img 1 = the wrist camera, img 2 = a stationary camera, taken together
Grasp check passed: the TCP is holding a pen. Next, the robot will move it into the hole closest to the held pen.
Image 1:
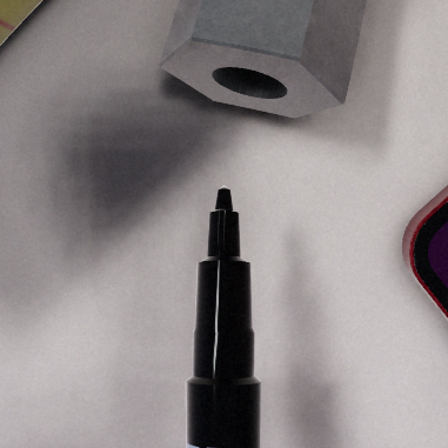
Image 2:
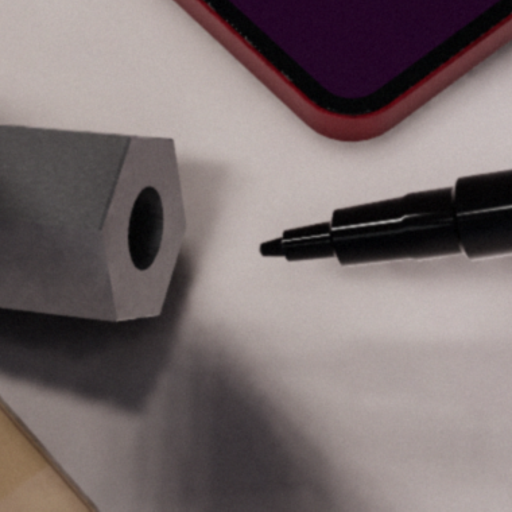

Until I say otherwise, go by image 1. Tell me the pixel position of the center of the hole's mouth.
(249, 83)

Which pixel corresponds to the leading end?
(224, 185)

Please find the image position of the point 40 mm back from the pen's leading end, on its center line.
(223, 396)

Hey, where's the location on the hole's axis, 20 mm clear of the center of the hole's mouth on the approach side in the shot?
(223, 182)

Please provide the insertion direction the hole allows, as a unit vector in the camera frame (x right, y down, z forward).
[0.24, -0.97, -0.04]

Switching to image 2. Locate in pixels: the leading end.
(257, 250)

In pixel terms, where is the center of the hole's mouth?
(146, 228)

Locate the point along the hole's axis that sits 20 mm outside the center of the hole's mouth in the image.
(252, 239)

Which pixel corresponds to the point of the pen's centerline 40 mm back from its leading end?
(483, 216)

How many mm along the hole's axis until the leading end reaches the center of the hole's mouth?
19.9 mm

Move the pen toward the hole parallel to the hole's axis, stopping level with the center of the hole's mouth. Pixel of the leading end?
(152, 239)

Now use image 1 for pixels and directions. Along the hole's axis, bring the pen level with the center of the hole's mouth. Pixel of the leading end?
(249, 89)

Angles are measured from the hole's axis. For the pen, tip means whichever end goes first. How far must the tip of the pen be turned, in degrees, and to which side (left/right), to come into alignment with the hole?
14 degrees, right

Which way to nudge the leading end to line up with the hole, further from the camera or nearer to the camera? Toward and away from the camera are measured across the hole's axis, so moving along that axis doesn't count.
nearer

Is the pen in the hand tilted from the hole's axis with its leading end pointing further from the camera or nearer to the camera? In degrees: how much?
further, 5°

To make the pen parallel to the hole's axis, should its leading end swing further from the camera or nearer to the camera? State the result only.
nearer

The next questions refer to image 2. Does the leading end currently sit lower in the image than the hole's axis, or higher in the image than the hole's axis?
lower

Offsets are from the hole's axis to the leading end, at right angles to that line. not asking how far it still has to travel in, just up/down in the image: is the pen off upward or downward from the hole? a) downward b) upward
a
